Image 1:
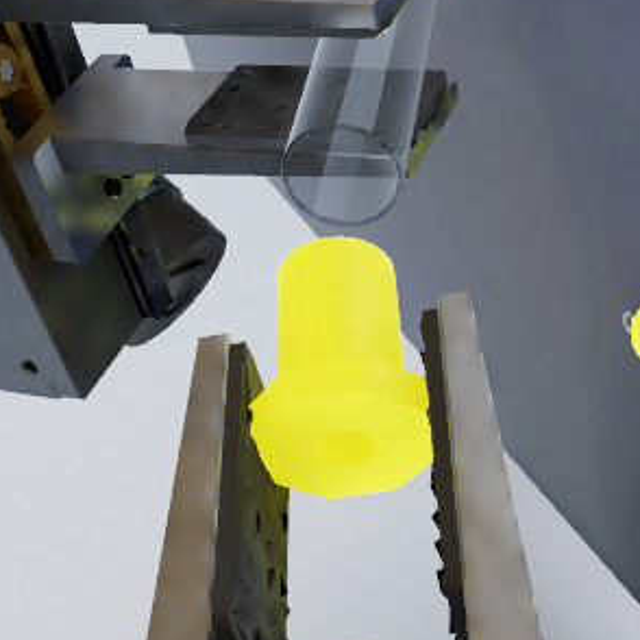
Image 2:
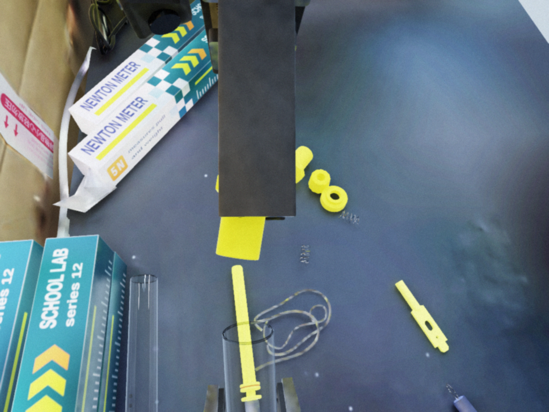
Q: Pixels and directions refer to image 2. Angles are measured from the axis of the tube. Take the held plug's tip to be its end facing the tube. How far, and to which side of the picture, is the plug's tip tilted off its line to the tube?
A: 12° to the left
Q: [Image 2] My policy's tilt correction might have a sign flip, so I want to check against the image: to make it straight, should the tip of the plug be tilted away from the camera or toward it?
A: The tip should be tilted away from the camera.
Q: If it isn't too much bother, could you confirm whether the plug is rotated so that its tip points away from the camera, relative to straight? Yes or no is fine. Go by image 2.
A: No
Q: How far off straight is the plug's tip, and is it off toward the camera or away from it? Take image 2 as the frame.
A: 9°, toward the camera
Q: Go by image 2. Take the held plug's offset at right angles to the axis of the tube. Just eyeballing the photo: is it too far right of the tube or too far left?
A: It's too far left.
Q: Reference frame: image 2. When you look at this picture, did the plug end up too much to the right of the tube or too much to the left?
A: left
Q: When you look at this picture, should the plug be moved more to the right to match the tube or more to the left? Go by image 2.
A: right
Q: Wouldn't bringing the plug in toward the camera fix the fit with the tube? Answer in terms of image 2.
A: Yes
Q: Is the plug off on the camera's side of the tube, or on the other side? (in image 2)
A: the other side
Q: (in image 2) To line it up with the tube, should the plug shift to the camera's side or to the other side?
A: the camera's side
